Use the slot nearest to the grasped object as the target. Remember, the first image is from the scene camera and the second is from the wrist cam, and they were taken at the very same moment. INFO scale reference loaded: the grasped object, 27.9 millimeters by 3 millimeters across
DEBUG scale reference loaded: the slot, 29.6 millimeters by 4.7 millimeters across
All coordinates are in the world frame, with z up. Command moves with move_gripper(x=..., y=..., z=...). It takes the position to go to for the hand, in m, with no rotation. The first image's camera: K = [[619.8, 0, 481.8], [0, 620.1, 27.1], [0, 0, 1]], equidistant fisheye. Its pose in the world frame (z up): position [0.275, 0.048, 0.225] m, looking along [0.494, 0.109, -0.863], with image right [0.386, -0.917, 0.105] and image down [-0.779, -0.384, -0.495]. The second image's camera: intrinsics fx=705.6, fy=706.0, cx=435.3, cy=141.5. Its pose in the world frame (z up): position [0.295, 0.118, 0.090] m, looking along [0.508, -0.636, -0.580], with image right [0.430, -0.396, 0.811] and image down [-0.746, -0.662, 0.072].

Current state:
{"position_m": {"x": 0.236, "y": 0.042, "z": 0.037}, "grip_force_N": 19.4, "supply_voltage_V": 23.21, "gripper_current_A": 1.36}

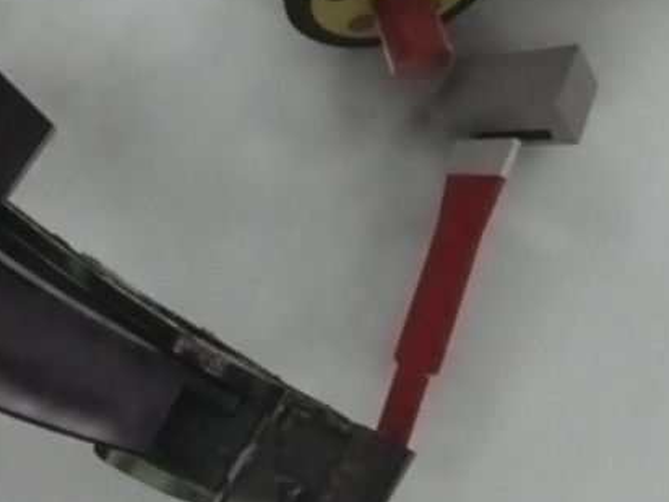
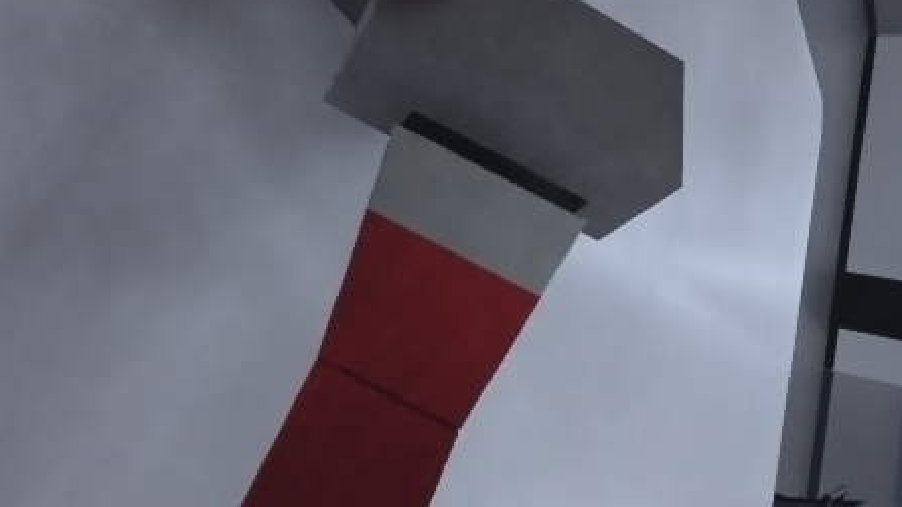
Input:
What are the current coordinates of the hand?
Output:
{"x": 0.236, "y": 0.042, "z": 0.037}
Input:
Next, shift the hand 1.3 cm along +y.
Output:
move_gripper(x=0.236, y=0.055, z=0.037)
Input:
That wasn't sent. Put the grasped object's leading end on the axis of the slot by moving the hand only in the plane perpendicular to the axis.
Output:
move_gripper(x=0.235, y=0.036, z=0.034)
